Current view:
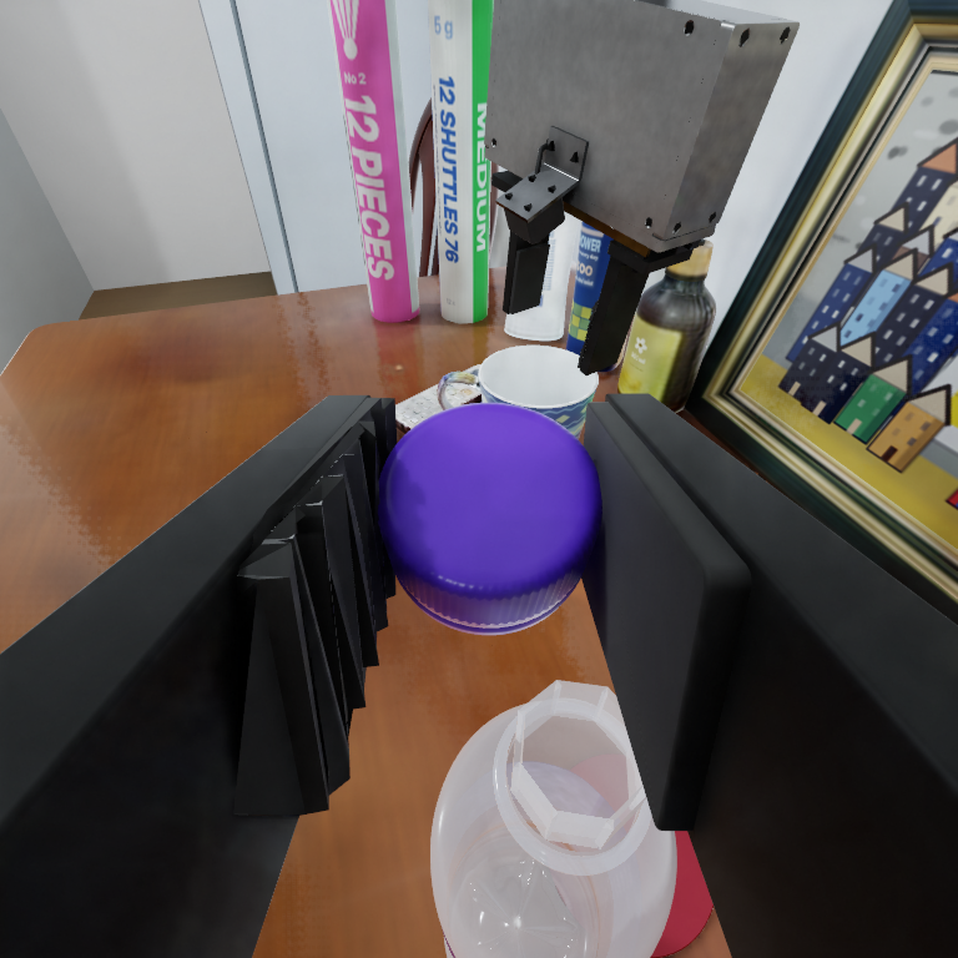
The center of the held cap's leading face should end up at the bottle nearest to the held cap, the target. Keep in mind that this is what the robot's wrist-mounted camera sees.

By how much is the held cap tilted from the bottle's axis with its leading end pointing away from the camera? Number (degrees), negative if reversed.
13.9

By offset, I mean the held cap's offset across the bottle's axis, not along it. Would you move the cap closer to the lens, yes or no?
Yes

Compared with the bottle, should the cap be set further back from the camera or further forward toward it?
Further forward

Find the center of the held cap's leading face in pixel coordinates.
x=488, y=540

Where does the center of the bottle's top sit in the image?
x=582, y=746

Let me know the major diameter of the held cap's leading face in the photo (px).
192 px

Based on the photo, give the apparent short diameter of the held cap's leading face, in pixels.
174 px

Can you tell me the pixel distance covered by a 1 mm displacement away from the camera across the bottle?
6.0

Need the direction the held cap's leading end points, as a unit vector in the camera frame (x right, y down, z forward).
[0.00, 0.55, 0.84]

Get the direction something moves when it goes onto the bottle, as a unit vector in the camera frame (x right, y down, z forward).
[0.00, 0.74, 0.68]

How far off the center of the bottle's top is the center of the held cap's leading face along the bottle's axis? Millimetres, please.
33 mm

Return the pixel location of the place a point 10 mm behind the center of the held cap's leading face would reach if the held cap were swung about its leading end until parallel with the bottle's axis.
x=489, y=494

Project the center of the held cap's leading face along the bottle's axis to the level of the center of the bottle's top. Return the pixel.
x=485, y=650

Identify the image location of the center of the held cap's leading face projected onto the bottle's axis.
x=618, y=648

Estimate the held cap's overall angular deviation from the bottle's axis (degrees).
14.2 degrees
